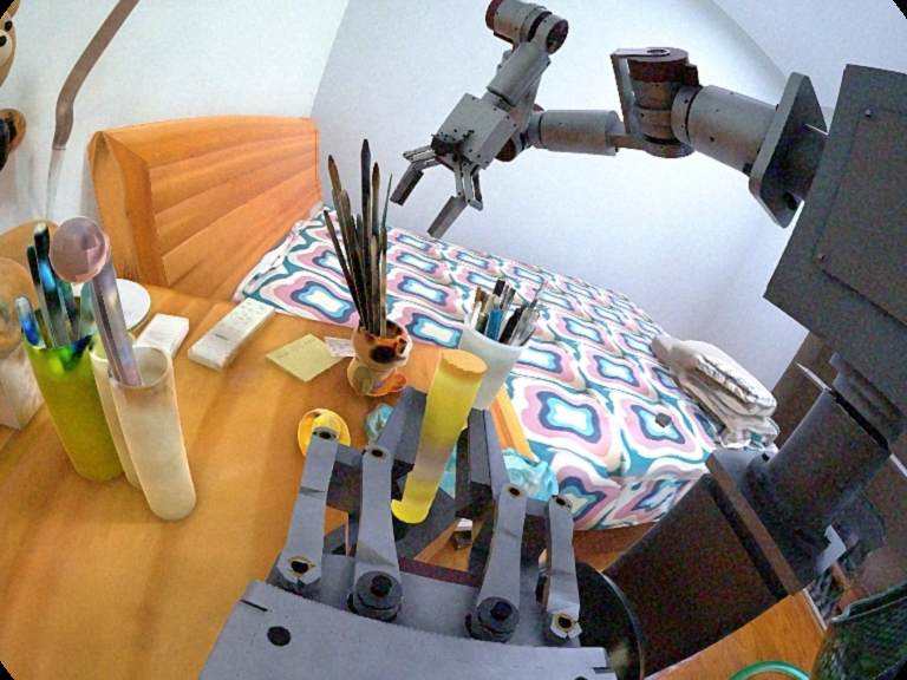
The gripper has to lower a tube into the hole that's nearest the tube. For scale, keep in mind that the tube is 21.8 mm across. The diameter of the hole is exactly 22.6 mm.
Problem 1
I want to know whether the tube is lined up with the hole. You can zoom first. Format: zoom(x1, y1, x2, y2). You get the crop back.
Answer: zoom(320, 350, 520, 550)
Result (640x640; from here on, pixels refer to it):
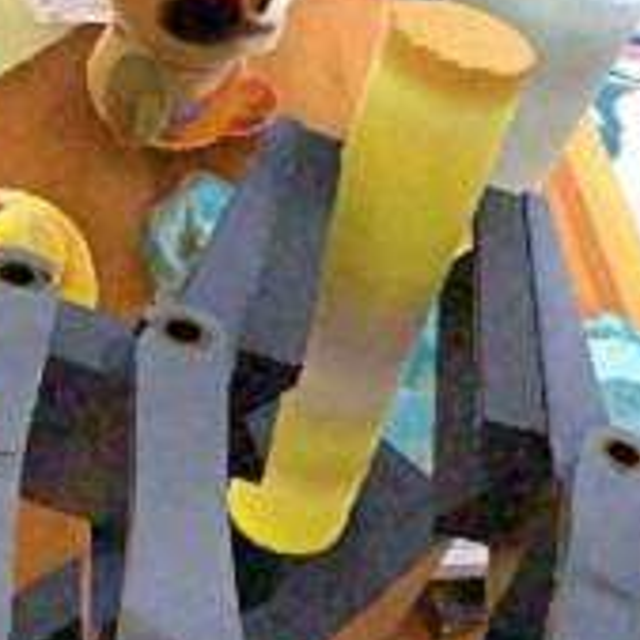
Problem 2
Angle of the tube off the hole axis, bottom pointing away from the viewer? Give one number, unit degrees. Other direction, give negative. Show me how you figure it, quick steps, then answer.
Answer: Bottom at (285, 511)
50 mm back along its center line: (359, 314)
If it were straight, that would be at (363, 343)
The difference has a component of 27.3 px away from the viewer
At about 4.24 px/mm, that's 27.3 / 4.24 = 6.4 mm
Its top leans asin(6.4 / 50) = 7° that way, so its bottom points toward the viewer
=> -7
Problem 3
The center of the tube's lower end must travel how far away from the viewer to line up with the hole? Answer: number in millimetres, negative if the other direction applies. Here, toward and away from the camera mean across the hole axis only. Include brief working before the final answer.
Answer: Bottom at (285, 511), hole at (227, 562)
Gap along the axis ≈ 17.8 mm
Pushed straight in, it lands at (263, 558)
Its miss has a component of 18.1 px away from the viewer
Scale that way ≈ 4.08 px/mm
Offset = 18.1 / 4.08 = 4.4 mm
=> -4.4
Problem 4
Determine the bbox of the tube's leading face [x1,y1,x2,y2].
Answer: [227, 469, 342, 555]
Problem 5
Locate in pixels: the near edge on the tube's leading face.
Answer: (268, 550)
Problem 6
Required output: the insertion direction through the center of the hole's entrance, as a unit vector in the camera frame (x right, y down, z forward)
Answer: [-0.32, 0.83, 0.46]
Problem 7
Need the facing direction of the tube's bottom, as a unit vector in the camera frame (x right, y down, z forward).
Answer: [-0.31, 0.89, 0.34]
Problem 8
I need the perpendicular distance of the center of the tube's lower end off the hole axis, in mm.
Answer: 7.5
